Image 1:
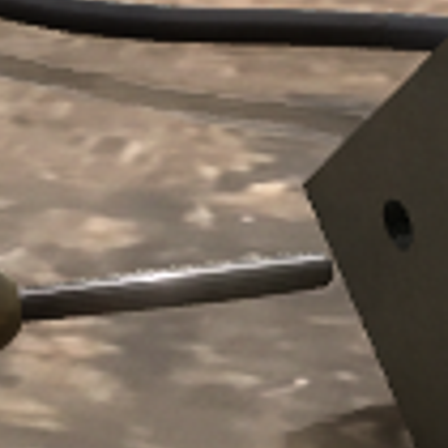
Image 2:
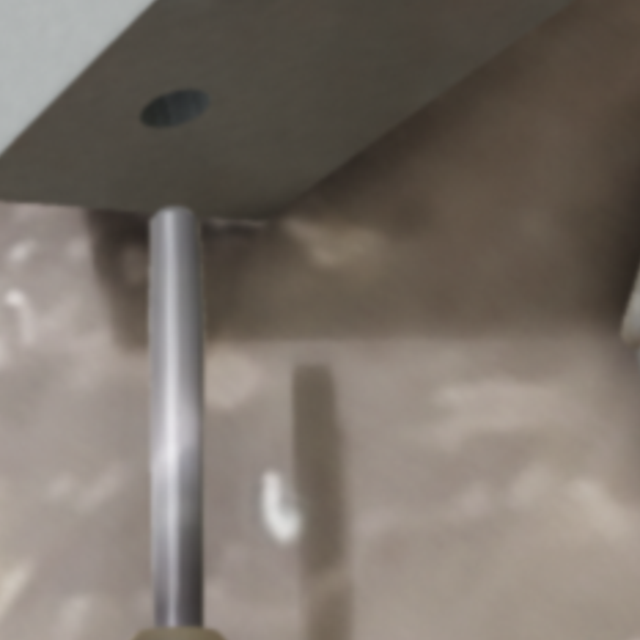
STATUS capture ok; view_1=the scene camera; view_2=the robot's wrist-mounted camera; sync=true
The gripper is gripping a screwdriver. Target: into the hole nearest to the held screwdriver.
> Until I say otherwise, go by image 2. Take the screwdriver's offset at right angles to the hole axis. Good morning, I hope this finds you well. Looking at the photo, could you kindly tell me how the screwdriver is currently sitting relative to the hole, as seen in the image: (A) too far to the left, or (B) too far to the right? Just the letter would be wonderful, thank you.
A

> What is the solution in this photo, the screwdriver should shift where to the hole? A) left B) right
B

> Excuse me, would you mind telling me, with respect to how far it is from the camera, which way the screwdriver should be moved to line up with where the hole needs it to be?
Nearer the camera

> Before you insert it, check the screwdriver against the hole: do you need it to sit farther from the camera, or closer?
Closer

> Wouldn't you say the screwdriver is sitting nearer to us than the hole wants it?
No

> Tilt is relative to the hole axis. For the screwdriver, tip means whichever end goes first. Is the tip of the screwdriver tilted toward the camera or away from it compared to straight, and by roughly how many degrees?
Away from the camera, 3°

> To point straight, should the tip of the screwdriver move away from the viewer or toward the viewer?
toward

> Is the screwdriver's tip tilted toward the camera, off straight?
No.

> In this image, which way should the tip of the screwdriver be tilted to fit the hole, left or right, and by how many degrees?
Left, 14 degrees
